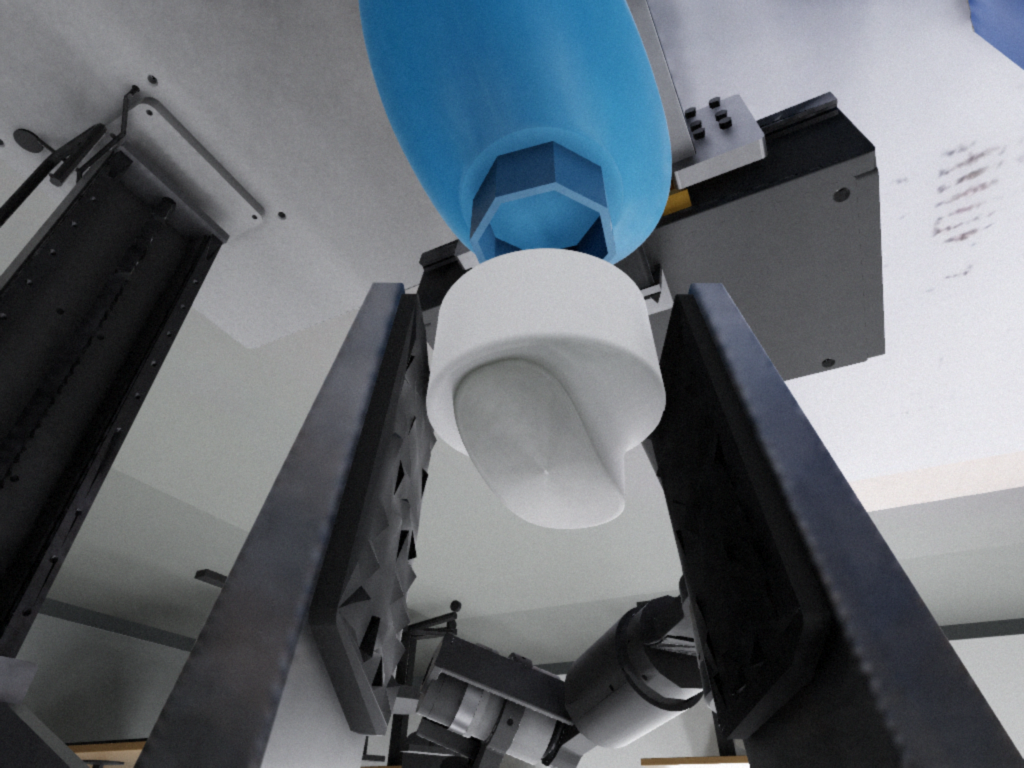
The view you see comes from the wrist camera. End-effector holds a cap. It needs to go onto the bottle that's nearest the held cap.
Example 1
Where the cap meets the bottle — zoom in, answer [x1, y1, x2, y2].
[290, 130, 790, 630]
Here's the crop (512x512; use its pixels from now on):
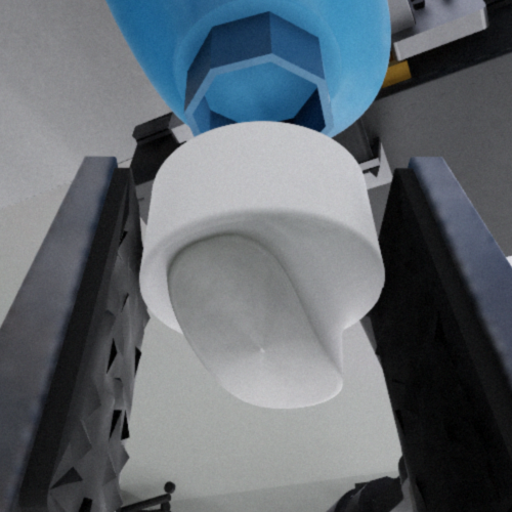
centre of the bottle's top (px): x=259, y=120
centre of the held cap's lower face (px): x=258, y=203
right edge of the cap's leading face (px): x=365, y=199
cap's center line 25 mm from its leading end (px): x=263, y=356
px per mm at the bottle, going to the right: 5.7
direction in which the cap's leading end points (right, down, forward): [0.01, -0.81, 0.59]
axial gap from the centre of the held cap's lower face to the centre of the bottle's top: 22.8 mm
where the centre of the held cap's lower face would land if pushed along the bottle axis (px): x=255, y=106
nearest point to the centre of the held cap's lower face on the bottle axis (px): x=263, y=216
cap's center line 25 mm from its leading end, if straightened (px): x=262, y=353

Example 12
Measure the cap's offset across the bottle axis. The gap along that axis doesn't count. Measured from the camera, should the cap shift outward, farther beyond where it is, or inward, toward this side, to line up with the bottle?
Outward

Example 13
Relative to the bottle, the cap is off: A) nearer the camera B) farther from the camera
A

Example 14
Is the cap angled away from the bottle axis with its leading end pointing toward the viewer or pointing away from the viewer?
toward

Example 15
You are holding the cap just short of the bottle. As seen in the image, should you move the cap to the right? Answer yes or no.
Yes
